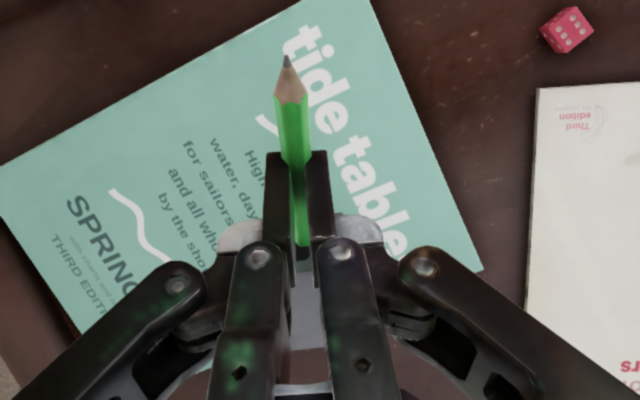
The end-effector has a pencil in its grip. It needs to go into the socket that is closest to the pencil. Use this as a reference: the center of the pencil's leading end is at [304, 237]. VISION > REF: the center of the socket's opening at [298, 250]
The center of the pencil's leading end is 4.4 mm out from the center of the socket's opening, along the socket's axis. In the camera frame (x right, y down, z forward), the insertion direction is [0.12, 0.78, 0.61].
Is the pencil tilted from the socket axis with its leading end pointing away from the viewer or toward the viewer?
Away
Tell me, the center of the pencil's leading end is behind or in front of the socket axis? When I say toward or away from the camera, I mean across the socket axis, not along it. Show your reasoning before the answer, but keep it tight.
Leading end at [304, 237], socket at [298, 250]
Gap along the axis ≈ 4.4 mm
Pushed straight in, it lands at [306, 245]
Its miss has a component of 3.2 px away from the viewer
Scale that way ≈ 1.75 px/mm
Offset = 3.2 / 1.75 = 1.8 mm
=> Behind
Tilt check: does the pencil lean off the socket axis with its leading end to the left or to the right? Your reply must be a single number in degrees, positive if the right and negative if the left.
-2
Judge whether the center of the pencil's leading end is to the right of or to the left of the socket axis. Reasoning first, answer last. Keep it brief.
Leading end at [304, 237], socket at [298, 250]
Gap along the axis ≈ 4.4 mm
Pushed straight in, it lands at [306, 245]
Its miss has a component of 8.9 px to the right
Scale that way ≈ 2.56 px/mm
Offset = 8.9 / 2.56 = 3.5 mm
=> Right
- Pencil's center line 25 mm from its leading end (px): [301, 203]
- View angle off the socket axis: 47°
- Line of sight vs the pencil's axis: 28°
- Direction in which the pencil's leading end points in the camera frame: [0.02, 0.54, 0.84]
